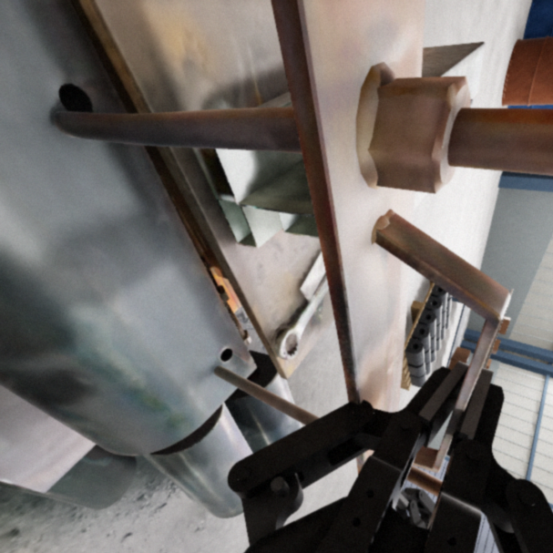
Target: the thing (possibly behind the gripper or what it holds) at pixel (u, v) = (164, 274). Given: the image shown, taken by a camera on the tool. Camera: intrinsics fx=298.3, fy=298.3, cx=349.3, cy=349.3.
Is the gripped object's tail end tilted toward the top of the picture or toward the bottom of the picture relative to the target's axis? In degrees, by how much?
1° down

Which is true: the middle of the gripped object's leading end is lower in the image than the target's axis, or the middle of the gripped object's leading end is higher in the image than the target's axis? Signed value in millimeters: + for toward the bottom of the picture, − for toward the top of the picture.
8

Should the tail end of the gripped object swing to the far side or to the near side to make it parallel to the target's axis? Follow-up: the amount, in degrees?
0°

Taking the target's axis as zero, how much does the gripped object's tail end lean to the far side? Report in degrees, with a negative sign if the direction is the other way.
0

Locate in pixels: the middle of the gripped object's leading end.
(163, 285)

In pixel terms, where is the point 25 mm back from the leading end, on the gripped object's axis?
(185, 293)

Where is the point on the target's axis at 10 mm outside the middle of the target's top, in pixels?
(173, 277)

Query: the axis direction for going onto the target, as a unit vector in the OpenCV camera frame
[-0.87, -0.31, 0.40]

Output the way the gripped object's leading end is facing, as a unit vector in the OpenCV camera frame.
[-0.86, -0.32, 0.39]

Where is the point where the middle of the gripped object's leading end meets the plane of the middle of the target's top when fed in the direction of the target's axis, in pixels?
(161, 284)

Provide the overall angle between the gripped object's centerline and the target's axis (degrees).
1
